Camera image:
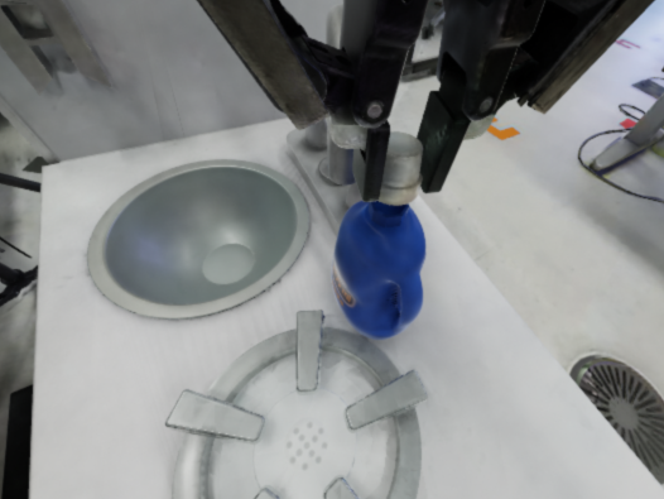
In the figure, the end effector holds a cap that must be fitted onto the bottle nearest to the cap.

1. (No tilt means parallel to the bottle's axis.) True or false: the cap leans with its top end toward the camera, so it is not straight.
False
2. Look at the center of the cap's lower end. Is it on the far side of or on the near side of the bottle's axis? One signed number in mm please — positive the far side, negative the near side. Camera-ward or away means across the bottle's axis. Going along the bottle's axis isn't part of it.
-0.6
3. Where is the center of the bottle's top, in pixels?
(389, 202)
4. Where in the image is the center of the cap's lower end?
(392, 187)
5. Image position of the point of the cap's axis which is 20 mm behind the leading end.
(399, 151)
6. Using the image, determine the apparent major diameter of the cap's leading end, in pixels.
54 px
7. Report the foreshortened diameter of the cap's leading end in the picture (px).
35 px
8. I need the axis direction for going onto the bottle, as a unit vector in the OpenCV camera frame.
[-0.13, 0.61, 0.78]
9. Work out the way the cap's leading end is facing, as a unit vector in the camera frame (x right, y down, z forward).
[-0.13, 0.67, 0.73]
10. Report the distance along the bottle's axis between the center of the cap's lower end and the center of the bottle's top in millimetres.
10.8 mm
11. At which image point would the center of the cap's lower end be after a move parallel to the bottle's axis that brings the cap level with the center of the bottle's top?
(389, 203)
